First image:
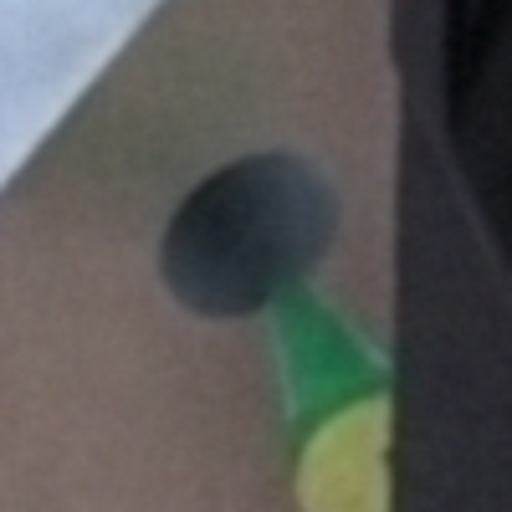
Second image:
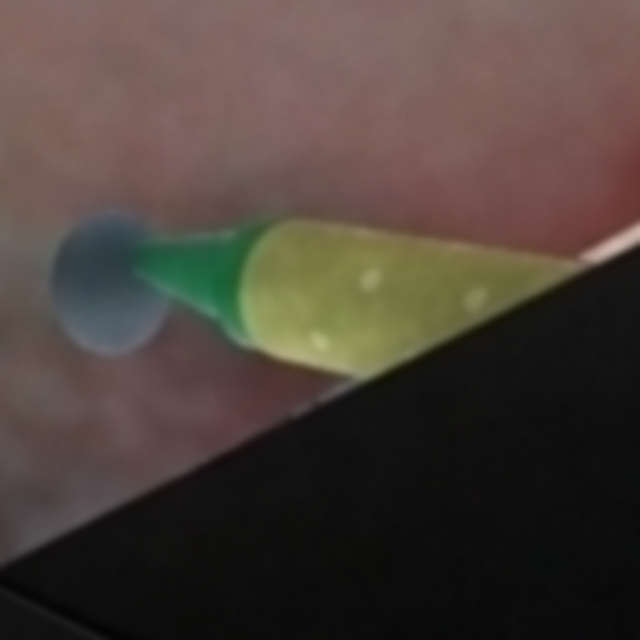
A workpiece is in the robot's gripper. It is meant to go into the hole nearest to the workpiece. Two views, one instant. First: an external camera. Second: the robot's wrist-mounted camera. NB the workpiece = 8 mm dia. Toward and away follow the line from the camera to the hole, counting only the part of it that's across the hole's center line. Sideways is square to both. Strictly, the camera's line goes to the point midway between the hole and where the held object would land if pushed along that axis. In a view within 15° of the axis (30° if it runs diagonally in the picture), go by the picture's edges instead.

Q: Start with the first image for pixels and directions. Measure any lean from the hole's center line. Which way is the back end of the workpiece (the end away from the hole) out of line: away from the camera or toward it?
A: Toward it
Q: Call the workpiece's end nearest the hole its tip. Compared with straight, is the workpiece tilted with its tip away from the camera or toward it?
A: It's tilted with its tip away from the camera.
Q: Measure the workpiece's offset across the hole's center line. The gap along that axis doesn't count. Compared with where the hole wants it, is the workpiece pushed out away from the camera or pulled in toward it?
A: Pushed out
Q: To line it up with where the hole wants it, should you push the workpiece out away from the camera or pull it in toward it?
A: Pull in
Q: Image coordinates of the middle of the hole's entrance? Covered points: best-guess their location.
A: [249, 235]
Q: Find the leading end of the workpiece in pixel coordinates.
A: [288, 295]
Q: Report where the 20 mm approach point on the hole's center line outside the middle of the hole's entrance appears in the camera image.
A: [443, 479]
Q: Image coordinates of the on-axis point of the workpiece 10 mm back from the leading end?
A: [354, 417]
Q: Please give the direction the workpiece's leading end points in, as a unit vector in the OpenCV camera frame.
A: [-0.29, -0.57, 0.77]
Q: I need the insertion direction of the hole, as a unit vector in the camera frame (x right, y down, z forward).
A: [-0.43, -0.57, 0.71]
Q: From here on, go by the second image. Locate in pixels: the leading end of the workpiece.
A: [140, 258]
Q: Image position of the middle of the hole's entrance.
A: [113, 282]
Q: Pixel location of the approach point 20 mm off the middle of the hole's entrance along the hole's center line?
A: [299, 296]
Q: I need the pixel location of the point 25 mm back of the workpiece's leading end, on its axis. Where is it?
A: [435, 316]
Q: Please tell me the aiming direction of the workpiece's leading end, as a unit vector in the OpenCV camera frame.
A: [-0.67, -0.10, 0.74]
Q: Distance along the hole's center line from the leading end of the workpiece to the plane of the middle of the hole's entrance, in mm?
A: 3.0 mm
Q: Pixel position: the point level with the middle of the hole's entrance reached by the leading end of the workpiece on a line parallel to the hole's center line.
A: [115, 257]
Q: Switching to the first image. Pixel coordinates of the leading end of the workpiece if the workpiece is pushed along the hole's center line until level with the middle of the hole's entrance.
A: [260, 259]
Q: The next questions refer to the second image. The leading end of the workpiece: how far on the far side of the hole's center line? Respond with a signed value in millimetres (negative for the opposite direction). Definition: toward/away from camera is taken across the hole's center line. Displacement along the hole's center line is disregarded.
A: 0.0
